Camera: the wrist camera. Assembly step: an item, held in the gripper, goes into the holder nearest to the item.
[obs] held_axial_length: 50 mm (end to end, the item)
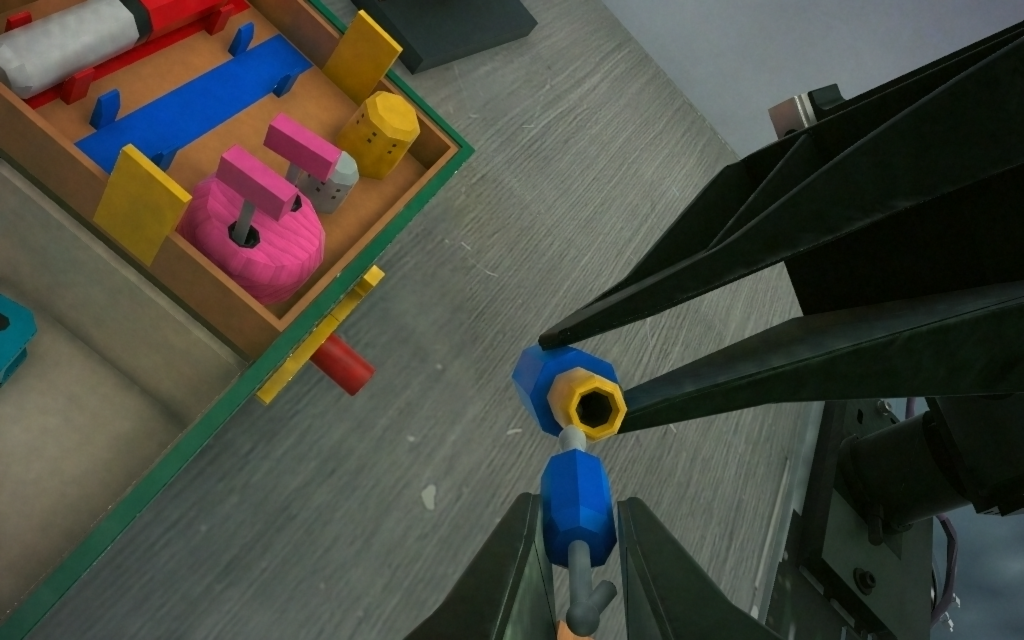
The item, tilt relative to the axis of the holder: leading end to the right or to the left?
right

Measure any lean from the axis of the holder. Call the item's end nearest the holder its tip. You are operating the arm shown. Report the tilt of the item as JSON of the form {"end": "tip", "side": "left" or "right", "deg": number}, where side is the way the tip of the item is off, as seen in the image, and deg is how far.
{"end": "tip", "side": "right", "deg": 7}

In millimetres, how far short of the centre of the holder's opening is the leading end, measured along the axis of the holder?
Can't tell exactly from nearly end-on: roughly 0 to 12 mm. A side view would help.

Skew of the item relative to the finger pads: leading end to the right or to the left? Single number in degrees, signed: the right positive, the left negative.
0
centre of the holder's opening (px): (595, 410)
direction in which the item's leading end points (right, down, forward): [0.05, -0.28, 0.96]
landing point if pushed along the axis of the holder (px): (570, 427)

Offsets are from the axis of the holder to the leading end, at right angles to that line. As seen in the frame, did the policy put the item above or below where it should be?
Below

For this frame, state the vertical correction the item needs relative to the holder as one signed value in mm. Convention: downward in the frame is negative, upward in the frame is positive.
+2.8 mm

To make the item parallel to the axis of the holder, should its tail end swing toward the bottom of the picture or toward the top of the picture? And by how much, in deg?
up, 14 degrees
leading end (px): (571, 428)
